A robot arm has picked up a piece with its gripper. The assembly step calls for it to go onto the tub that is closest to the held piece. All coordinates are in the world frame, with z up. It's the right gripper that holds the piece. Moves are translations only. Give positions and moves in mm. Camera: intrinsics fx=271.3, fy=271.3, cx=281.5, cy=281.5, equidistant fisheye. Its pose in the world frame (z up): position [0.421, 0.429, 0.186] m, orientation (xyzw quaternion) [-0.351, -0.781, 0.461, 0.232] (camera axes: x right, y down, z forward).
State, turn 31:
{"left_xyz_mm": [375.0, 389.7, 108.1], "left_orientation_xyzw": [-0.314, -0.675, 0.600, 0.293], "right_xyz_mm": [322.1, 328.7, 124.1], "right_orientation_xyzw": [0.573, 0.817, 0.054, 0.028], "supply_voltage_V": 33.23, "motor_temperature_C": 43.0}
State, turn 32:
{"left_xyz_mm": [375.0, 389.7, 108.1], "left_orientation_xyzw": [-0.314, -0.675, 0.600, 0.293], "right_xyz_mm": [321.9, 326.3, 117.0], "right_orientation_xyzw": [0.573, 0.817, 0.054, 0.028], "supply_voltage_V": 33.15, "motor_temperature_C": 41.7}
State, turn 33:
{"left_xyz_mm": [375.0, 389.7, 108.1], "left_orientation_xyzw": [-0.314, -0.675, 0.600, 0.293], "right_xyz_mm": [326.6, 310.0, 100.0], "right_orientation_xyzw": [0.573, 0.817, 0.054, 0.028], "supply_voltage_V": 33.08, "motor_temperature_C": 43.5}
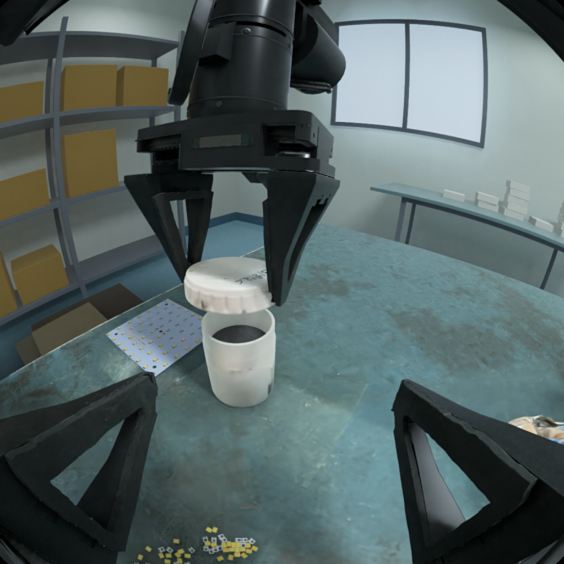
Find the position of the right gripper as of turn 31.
[322.1, 328.7, 124.1]
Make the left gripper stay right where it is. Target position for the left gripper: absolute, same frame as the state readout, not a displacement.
[375.0, 389.7, 108.1]
